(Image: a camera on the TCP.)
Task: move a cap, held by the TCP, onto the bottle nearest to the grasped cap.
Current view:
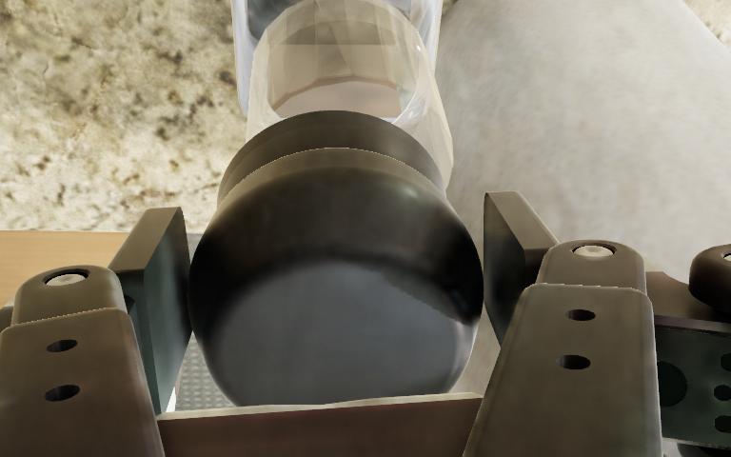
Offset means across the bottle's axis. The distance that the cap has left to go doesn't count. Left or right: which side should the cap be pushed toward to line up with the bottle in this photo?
right

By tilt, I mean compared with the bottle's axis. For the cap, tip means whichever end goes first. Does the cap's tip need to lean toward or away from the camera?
It needs to lean toward the camera.

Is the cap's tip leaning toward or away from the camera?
It's leaning away from the camera.

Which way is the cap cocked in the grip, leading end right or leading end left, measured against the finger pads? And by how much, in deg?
0°

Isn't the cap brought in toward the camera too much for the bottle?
No

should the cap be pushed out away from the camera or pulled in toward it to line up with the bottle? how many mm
pulled in toward the camera, 6.0 mm
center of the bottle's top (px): (350, 172)
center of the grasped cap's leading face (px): (332, 213)
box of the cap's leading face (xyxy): [216, 109, 445, 300]
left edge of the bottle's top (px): (246, 180)
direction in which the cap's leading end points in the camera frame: [-0.06, -0.57, 0.82]
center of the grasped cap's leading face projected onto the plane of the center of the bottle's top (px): (331, 196)
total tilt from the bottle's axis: 5°
